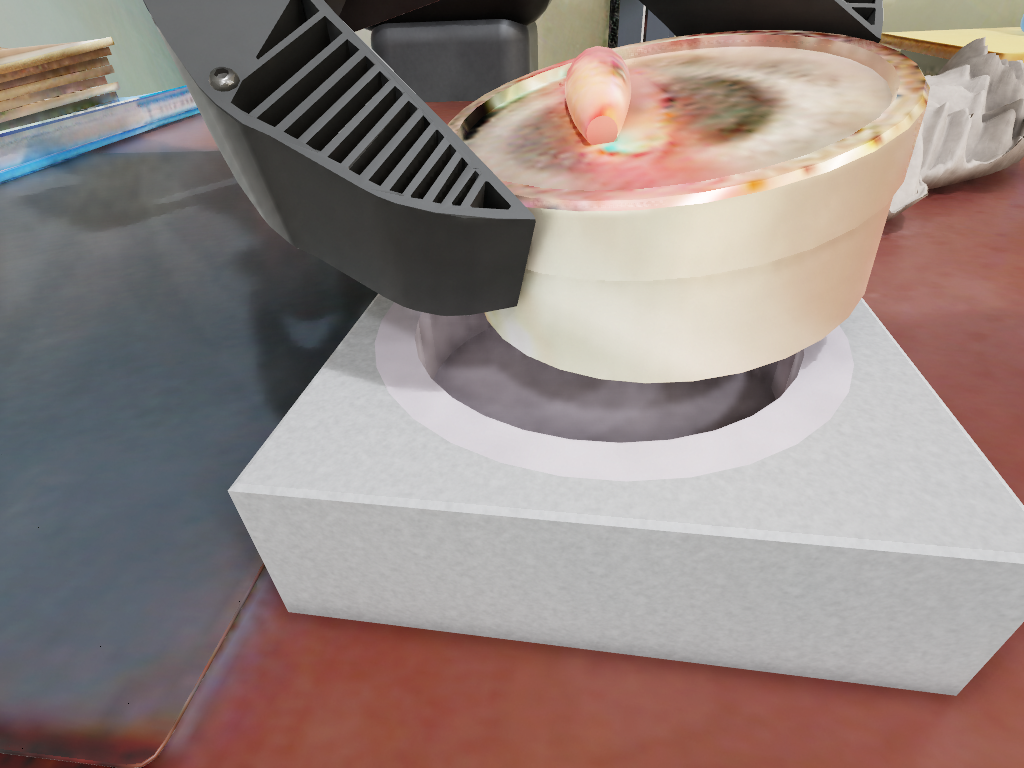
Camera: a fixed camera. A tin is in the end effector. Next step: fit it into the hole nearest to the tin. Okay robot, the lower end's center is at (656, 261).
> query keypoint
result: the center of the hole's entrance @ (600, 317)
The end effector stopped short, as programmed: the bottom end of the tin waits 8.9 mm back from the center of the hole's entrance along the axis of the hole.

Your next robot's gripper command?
Swing the tin's upper end 6.6 degrees to the right and 8.3 degrees further from the camera, pivoting on its lower end. Shift the tin 11 mm to the left and 10 mm nearer to the camera. Then guide it straight in.
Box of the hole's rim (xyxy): [417, 247, 802, 441]
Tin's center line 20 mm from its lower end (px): (655, 168)
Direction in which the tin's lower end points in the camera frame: [0.19, 0.72, 0.67]
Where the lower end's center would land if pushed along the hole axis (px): (652, 298)
